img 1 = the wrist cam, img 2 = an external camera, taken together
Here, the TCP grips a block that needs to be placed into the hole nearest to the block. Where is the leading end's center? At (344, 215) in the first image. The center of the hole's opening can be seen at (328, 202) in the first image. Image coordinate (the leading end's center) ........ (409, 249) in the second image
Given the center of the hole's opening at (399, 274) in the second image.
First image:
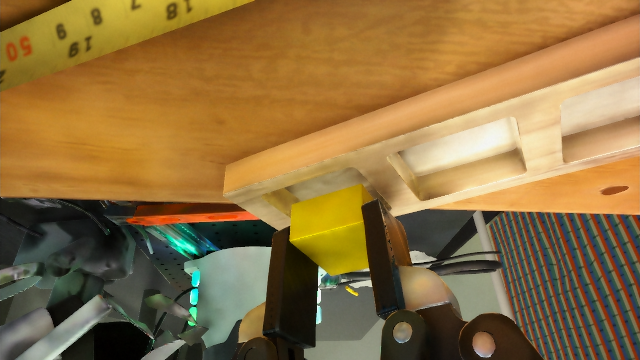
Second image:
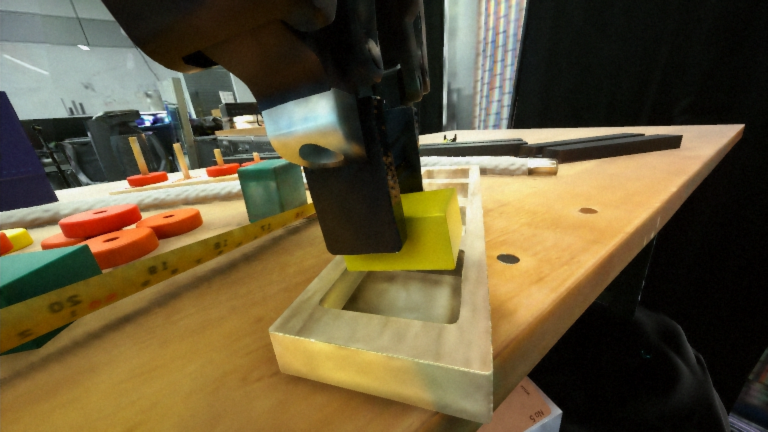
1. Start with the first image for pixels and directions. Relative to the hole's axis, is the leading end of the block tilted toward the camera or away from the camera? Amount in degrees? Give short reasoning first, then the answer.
Leading end at (344, 215)
10 mm back along its center line: (345, 238)
If it were straight, that would be at (346, 239)
The difference has a component of 1.3 px toward the camera
At about 1.02 px/mm, that's 1.3 / 1.02 = 1.3 mm
Its tail end leans asin(1.3 / 10) = 7° that way, so its leading end points away from the camera
Answer: 7° away

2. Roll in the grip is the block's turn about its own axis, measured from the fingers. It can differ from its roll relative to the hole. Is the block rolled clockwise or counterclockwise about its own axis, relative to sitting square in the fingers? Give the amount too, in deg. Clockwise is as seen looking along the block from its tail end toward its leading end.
1° clockwise

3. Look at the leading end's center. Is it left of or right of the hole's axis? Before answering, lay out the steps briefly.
Leading end at (344, 215), hole at (328, 202)
Gap along the axis ≈ 6.1 mm
Pushed straight in, it lands at (343, 201)
Its miss has a component of 15.2 px right
Scale that way ≈ 2.57 px/mm
Offset = 15.2 / 2.57 = 5.9 mm
Answer: right

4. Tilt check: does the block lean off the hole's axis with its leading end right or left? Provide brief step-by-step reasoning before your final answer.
Leading end at (344, 215)
10 mm back along its center line: (345, 238)
If it were straight, that would be at (346, 239)
The difference has a component of 0.7 px left
At about 2.73 px/mm, that's 0.7 / 2.73 = 0.3 mm
Its tail end leans asin(0.3 / 10) = 2° that way, so its leading end points right
Answer: right

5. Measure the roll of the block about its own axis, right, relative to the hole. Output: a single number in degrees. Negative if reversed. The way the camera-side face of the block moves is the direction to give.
+1

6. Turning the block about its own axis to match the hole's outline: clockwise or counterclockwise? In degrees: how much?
1° counterclockwise
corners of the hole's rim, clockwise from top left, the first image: (257, 195), (353, 165), (393, 208), (309, 229)
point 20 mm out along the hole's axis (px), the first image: (330, 251)
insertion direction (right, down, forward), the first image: [-0.03, -0.86, 0.50]
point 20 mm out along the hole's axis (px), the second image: (395, 215)
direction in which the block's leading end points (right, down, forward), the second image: [0.20, 0.94, 0.27]
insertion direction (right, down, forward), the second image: [0.09, 0.94, 0.34]
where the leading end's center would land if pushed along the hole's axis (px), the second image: (410, 266)

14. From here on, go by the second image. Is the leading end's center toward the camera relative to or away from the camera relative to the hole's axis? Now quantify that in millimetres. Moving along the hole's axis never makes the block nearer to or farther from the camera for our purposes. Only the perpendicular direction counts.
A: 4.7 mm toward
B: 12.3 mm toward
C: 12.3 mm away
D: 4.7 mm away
D

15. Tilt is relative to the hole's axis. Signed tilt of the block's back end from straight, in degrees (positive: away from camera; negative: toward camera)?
+4°

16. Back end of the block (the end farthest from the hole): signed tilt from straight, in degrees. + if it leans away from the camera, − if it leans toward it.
4°
